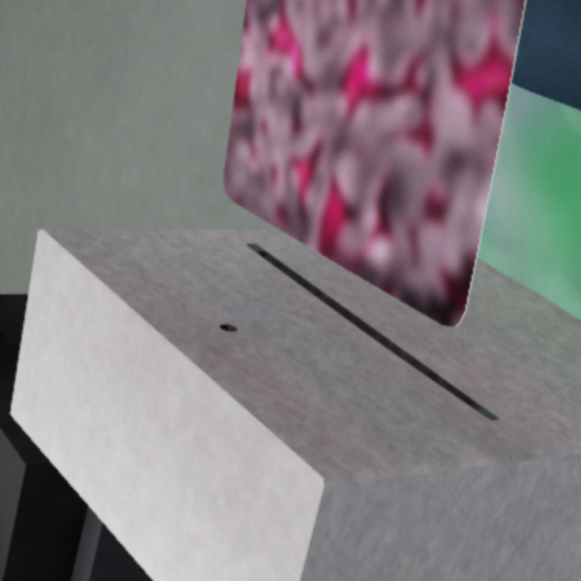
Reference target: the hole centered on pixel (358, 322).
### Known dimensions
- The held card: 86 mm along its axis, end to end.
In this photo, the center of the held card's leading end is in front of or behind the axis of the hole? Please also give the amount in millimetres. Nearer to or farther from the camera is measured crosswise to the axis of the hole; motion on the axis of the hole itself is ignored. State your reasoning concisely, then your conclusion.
Leading end at (327, 257), hole at (358, 322)
Gap along the axis ≈ 15.9 mm
Pushed straight in, it lands at (302, 363)
Its miss has a component of 52.8 px toward the viewer
Scale that way ≈ 2.46 px/mm
Offset = 52.8 / 2.46 = 21.5 mm
So: 21.5 mm in front

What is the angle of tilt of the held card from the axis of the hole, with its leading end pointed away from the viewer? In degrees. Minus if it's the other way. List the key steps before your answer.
Leading end at (327, 257)
30 mm back along its center line: (358, 33)
If it were straight, that would be at (379, 37)
The difference has a component of 0.6 px toward the viewer
At about 1.28 px/mm, that's 0.6 / 1.28 = 0.5 mm
Its tail end leans asin(0.5 / 30) = 1° that way, so its leading end points away from the viewer
So: 1

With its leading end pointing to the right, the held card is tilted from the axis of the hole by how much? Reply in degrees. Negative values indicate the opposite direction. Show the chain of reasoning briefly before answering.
Leading end at (327, 257)
30 mm back along its center line: (358, 33)
If it were straight, that would be at (379, 37)
The difference has a component of 21.5 px to the left
At about 7.89 px/mm, that's 21.5 / 7.89 = 2.7 mm
Its tail end leans asin(2.7 / 30) = 5° that way, so its leading end points to the right
So: 5
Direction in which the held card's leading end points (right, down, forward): [-0.12, 0.91, 0.39]
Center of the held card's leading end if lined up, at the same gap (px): (382, 225)
